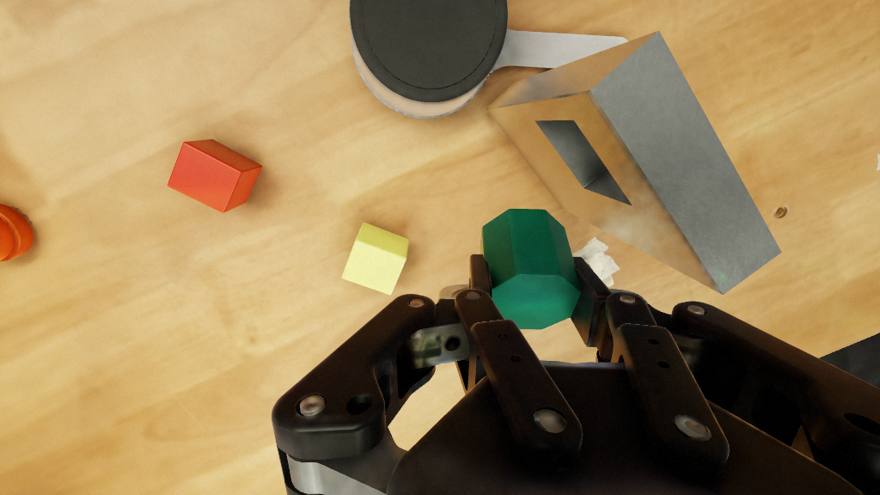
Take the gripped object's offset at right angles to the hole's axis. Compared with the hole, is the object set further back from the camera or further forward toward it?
Further forward
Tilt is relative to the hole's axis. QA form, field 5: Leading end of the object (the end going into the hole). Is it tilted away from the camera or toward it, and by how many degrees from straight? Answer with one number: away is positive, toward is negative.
-24°
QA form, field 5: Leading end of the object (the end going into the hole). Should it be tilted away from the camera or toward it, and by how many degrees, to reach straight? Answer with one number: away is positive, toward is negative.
24°
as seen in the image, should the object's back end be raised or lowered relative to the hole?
it should be lowered.
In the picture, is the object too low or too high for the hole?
It's too low in the picture.
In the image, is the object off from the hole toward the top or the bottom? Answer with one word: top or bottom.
bottom
